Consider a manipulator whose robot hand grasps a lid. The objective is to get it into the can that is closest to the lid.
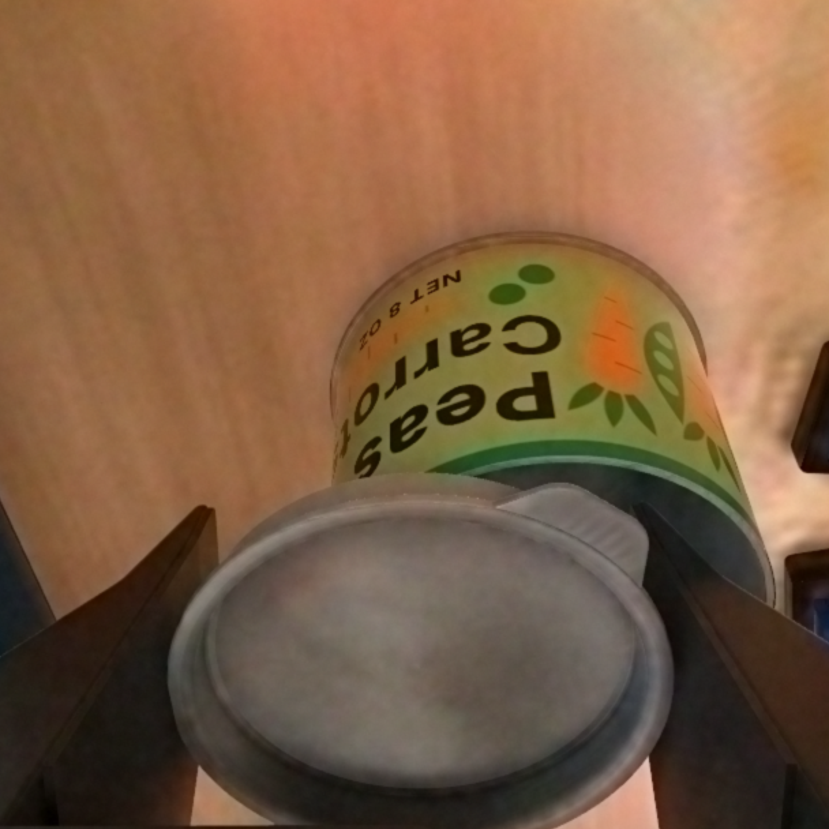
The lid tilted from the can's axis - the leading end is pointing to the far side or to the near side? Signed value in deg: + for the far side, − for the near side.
4.5

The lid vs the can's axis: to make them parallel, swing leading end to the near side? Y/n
Yes

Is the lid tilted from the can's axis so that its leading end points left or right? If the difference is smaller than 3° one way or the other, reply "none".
none

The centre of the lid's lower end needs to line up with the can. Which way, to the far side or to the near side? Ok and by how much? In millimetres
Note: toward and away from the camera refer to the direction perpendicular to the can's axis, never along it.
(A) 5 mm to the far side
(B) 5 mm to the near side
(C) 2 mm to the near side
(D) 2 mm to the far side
A
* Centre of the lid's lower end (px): (420, 646)
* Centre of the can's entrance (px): (547, 626)
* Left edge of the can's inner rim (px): (332, 641)
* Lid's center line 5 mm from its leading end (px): (420, 673)
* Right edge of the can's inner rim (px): (766, 611)
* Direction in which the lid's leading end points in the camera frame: [0.00, -0.57, 0.82]
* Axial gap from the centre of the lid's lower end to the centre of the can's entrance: 6 mm
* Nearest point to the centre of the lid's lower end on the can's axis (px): (551, 659)
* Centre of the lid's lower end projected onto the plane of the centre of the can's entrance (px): (419, 613)
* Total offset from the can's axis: 18 mm
